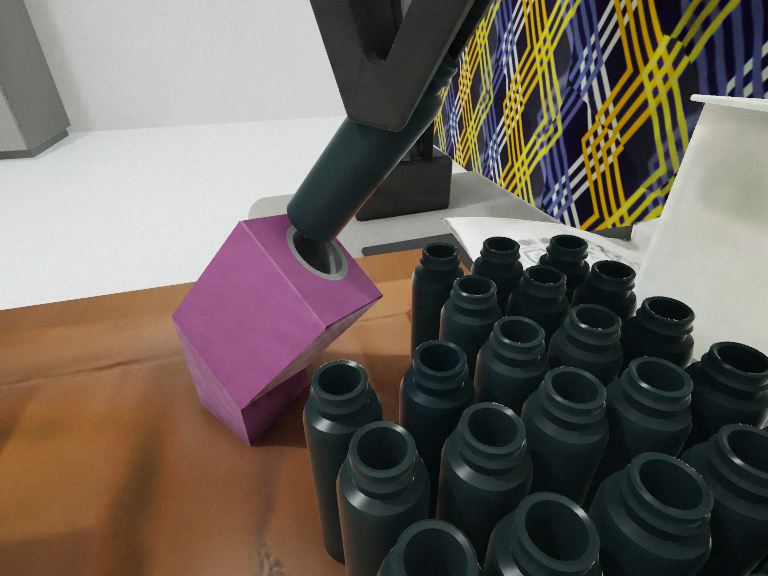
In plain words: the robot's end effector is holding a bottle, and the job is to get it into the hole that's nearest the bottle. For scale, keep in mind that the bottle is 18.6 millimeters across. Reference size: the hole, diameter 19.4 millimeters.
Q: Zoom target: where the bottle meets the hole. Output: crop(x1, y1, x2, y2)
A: crop(270, 100, 500, 330)
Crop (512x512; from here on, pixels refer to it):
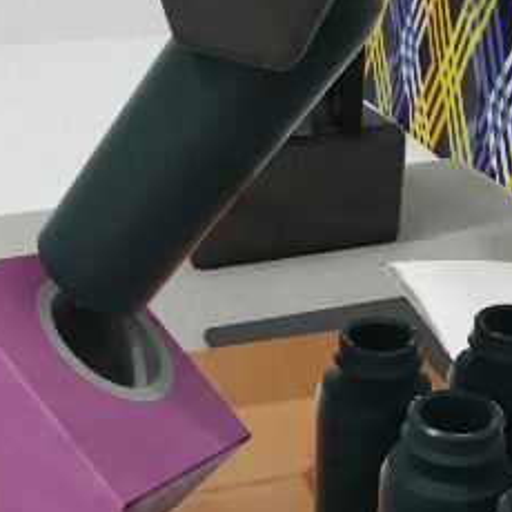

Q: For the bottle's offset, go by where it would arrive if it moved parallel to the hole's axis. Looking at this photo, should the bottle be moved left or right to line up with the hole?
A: It should be moved right.

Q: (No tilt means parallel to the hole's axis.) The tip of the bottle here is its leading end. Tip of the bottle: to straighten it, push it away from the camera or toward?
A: Toward

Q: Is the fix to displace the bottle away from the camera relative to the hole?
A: No

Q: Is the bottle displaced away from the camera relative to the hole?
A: Yes

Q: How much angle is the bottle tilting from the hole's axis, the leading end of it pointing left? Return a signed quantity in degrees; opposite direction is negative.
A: -2.1

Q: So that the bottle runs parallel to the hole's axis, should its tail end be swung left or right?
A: right

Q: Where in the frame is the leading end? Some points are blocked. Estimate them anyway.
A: [93, 270]

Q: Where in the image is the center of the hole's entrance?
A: [108, 336]

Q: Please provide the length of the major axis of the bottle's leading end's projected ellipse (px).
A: 131 px

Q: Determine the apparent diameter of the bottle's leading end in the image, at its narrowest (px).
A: 78 px

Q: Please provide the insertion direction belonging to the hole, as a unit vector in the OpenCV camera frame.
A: [-0.64, 0.59, 0.49]

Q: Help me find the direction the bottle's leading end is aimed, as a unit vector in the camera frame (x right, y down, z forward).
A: [-0.58, 0.54, 0.61]

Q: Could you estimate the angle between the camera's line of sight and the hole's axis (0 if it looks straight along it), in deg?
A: 57.9°

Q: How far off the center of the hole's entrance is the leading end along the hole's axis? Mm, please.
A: 5.0 mm

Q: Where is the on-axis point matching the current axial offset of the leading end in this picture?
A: [127, 314]

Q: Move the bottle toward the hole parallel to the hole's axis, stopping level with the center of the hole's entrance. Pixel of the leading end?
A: [74, 292]
